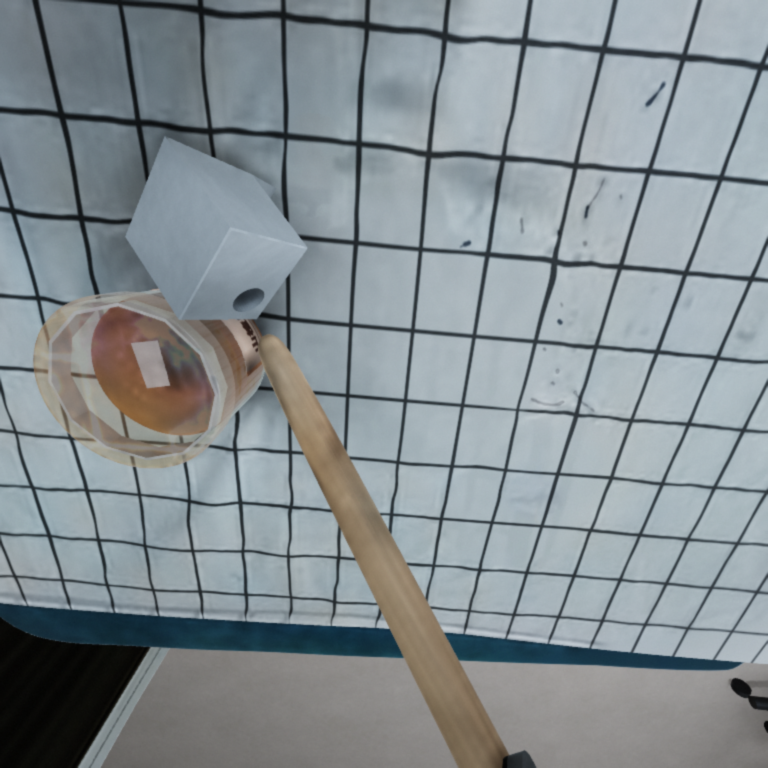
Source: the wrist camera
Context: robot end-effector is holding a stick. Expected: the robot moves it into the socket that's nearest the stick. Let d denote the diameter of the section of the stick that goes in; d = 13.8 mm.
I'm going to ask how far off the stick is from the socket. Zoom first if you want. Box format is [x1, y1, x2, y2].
[210, 280, 420, 490]
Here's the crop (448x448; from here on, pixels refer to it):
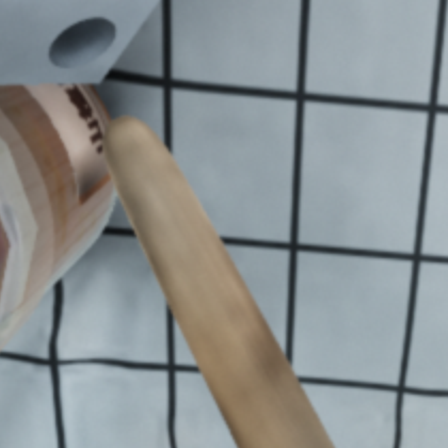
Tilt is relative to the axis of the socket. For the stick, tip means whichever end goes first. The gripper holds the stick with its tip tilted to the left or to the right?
The tip is tilted to the right.
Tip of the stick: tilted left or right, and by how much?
Right by 6°
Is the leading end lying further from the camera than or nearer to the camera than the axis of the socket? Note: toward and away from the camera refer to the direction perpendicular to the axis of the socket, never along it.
further
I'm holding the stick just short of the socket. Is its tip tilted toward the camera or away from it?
Away from the camera.
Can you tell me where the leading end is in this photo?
(120, 125)
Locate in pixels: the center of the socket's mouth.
(83, 43)
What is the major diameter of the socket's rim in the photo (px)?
73
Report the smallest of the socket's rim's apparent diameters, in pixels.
41
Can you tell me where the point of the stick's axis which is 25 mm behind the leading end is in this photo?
(173, 228)
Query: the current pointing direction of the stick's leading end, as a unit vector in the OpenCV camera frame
[-0.50, -0.83, 0.25]
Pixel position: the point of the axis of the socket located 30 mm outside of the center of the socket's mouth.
(162, 157)
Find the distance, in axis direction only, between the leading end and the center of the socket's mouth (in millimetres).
18.7
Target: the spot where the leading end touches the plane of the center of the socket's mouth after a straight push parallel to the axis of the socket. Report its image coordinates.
(71, 55)
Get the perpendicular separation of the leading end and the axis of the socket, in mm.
3.5
